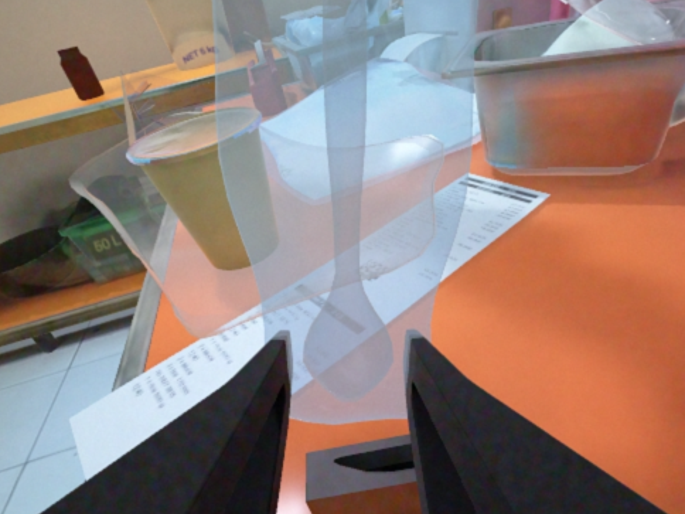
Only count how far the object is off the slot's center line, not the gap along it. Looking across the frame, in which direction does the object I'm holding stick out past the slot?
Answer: To the left.
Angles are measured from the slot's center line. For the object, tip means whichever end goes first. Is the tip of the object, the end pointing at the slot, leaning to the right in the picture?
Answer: No
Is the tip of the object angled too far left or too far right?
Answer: Too far left
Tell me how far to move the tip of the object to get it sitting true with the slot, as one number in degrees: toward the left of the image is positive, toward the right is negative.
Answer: -11°
